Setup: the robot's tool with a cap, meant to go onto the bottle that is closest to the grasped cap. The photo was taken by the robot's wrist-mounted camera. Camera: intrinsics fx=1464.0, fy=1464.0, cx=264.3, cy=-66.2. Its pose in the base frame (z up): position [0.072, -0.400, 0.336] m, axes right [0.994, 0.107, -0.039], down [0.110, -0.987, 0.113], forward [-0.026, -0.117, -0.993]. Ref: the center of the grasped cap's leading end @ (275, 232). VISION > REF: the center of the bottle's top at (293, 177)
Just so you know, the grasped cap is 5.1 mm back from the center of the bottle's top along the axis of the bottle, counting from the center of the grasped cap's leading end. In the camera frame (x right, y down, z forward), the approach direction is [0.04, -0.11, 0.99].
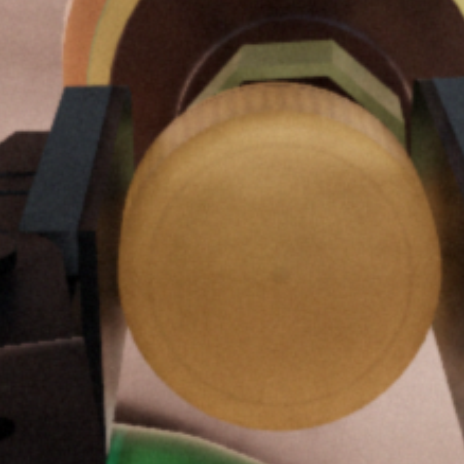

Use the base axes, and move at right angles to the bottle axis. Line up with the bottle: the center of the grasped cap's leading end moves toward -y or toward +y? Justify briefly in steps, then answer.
Move to the right ≈ 1.3 mm, along [1.00, 0.03, 0.00]
Move further from the camera ≈ -4.5 mm, along [0.03, -1.00, 0.00]
y: 1.3 × 0.03 + -4.5 × -1.0 = 4.5 mm
Answer: +y
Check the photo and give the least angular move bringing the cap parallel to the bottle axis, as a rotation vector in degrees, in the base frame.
[5, -3, 0]
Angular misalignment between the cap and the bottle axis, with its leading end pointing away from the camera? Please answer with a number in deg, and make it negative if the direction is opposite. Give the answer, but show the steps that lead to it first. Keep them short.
If it were straight, the cap would be seen about 18° from end-on
It's seen about 14° from end-on
Its tail end leans 18 - 14 = 4° nearer to the camera, so its leading end points further from the camera
Answer: 4
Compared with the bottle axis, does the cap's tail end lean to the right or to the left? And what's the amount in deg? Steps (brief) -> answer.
Leading end at (275, 232)
10 mm back along its center line: (279, 257)
If it were straight, that would be at (272, 265)
The difference has a component of 5.8 px to the right
At about 10.3 px/mm, that's 5.8 / 10.3 = 0.6 mm
Its tail end leans asin(0.6 / 10) = 3° that way, so its leading end points to the left
Answer: Right, 3°
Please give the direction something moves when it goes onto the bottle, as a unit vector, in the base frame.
[0.00, 0.00, -1.00]
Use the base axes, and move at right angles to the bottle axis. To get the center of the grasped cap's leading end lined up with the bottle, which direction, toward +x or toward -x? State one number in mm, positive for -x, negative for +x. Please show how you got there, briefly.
Move to the right ≈ 1.3 mm, along [1.00, 0.03, 0.00]
Move further from the camera ≈ -4.5 mm, along [0.03, -1.00, 0.00]
x: 1.3 × 1.0 + -4.5 × 0.03 = 1.2 mm
Answer: -1.2
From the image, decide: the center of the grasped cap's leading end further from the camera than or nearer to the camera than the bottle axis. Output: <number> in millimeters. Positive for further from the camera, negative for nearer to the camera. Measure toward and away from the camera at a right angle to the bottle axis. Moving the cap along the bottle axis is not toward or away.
4.5
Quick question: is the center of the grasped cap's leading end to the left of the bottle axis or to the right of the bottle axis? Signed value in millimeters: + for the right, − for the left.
-1.3
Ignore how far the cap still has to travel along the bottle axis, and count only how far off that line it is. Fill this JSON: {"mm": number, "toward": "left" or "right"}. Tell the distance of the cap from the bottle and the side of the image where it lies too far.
{"mm": 1.3, "toward": "left"}
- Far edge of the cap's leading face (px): (263, 383)
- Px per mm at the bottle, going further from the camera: 9.1
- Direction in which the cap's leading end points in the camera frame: [-0.02, -0.04, 1.00]
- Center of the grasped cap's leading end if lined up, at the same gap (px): (292, 191)
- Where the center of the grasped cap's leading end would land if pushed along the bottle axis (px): (277, 217)
